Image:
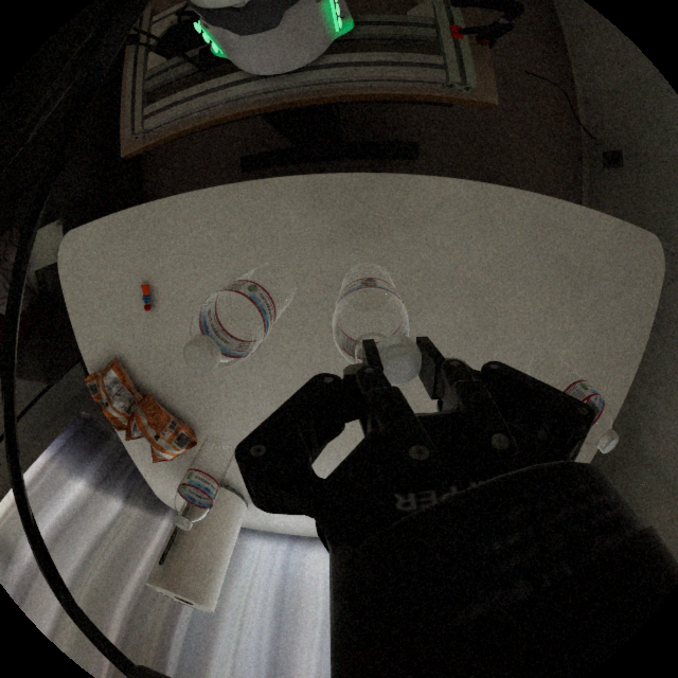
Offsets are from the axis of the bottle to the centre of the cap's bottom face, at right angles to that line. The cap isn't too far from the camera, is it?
No, it isn't.
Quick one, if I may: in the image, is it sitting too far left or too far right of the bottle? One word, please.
right
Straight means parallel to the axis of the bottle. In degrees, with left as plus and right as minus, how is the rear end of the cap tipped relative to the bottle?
-5°
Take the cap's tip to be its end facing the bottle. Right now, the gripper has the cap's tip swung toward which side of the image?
Left
